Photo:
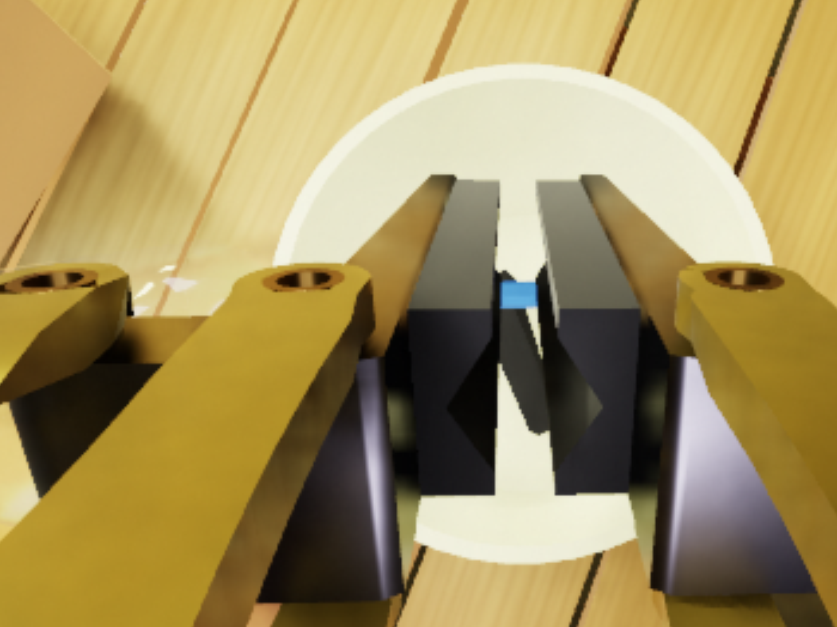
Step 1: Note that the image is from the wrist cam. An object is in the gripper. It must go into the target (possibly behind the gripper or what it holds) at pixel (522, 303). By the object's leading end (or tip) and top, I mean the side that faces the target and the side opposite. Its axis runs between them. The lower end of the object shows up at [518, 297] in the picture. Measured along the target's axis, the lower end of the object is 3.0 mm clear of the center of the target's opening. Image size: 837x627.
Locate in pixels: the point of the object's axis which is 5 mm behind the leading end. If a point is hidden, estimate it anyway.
[518, 290]

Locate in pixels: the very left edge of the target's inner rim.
[283, 303]

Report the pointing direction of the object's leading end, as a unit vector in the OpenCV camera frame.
[-0.04, 0.13, 0.99]

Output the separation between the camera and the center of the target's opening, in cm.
14.2 cm

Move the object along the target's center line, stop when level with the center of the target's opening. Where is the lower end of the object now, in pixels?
[519, 301]

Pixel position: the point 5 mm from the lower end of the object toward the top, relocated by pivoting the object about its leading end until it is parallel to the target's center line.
[517, 290]

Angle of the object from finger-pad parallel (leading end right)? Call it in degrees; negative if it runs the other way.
0

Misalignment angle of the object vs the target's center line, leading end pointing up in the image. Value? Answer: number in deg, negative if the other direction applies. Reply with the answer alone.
0
